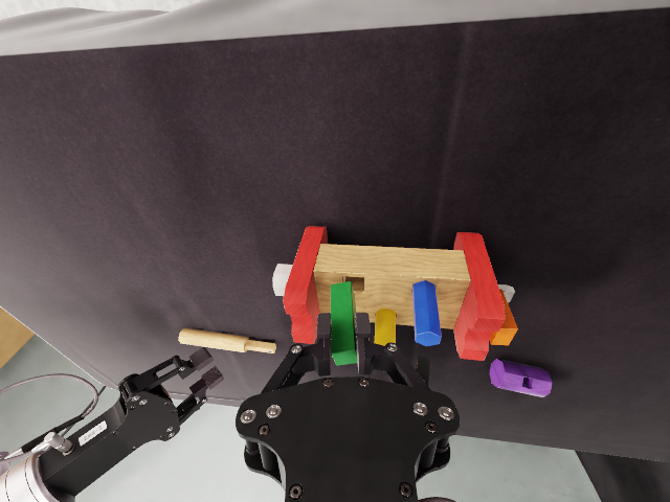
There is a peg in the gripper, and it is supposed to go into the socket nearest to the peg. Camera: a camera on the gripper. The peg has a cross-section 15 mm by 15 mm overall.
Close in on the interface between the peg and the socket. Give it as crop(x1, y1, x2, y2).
crop(300, 220, 420, 340)
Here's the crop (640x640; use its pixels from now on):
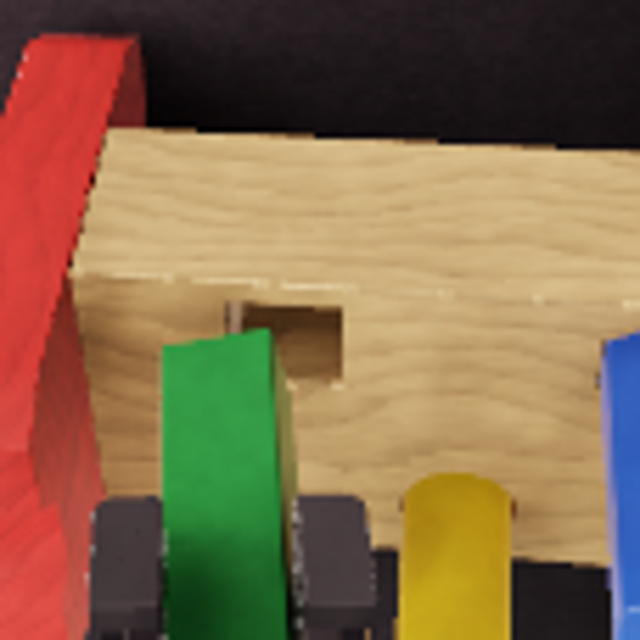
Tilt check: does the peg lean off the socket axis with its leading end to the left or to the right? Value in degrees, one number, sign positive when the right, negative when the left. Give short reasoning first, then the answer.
Leading end at (226, 368)
30 mm back along its center line: (234, 556)
If it were straight, that would be at (195, 556)
The difference has a component of 38.5 px to the right
At about 8.31 px/mm, that's 38.5 / 8.31 = 4.6 mm
Its rear end leans asin(4.6 / 30) = 9° that way, so its leading end points to the left
=> -9
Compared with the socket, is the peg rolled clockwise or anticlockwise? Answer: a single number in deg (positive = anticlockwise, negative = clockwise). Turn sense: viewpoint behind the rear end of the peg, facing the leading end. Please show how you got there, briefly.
Across its leading end, its midline runs from (172, 377) to (281, 359)
Matched to the socket, that would run from (170, 371) to (282, 365)
So it's rolled about 10° anticlockwise
=> 10
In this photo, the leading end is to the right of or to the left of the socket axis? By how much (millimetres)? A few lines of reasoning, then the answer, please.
Leading end at (226, 368), socket at (285, 344)
Gap along the axis ≈ 6.4 mm
Pushed straight in, it lands at (232, 332)
Its miss has a component of 53.7 px to the left
Scale that way ≈ 7.33 px/mm
Offset = 53.7 / 7.33 = 7.3 mm
=> Left, 7.3 mm
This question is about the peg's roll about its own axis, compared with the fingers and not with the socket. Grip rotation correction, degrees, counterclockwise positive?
-13°
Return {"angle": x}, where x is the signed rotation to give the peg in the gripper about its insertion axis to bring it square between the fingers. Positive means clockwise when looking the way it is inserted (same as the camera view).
{"angle": 13}
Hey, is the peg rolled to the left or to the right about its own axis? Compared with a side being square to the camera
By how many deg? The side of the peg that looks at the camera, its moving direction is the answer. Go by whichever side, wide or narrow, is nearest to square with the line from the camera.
Left, 11°
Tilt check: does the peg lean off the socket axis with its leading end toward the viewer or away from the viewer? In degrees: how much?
Away, 1°
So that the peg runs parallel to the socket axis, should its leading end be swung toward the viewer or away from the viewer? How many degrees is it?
Toward, 1°
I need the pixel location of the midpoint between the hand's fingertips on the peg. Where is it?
(228, 559)
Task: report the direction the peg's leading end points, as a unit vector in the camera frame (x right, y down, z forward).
[-0.01, -0.67, 0.74]
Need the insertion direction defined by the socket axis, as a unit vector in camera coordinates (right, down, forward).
[0.14, -0.67, 0.73]
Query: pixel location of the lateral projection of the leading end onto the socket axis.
(280, 380)
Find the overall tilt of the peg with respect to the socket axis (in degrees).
9°
